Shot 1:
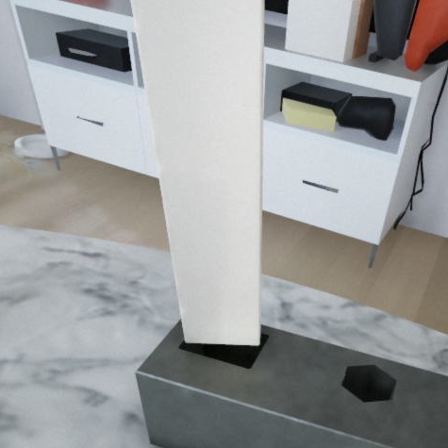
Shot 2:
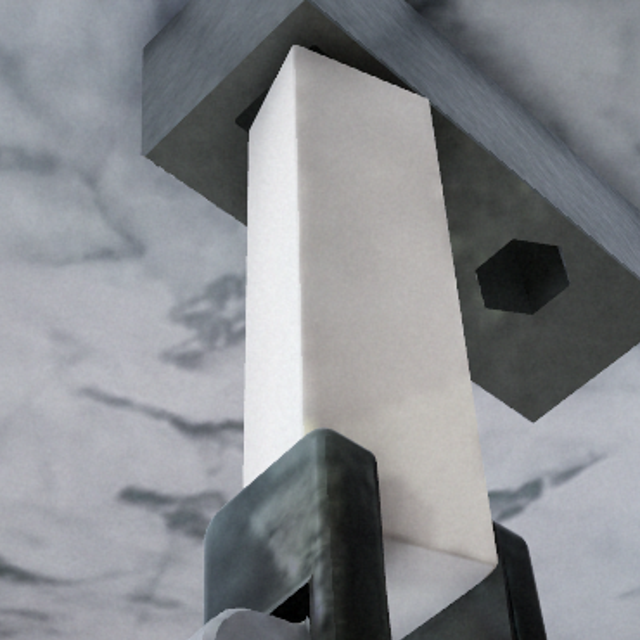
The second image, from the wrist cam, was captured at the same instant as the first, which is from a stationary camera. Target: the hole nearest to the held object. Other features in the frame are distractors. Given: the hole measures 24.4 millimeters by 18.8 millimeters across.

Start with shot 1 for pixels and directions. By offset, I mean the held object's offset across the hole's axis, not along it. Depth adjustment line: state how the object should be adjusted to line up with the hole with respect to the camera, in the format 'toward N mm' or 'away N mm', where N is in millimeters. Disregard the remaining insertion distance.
toward 4 mm
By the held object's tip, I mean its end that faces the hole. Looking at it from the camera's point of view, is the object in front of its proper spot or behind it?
behind
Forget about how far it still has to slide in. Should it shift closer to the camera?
Yes
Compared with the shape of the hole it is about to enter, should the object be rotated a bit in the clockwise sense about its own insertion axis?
Yes
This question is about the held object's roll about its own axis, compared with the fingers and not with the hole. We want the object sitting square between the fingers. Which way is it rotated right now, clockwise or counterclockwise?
Right now it's rotated counterclockwise, by 16°.
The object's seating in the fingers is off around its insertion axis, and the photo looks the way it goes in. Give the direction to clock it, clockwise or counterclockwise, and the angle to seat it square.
clockwise, 16°
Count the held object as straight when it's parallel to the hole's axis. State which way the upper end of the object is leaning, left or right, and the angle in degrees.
Left, 3 degrees
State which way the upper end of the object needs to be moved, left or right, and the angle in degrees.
Right, 3 degrees
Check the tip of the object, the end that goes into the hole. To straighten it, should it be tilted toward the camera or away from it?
Toward the camera
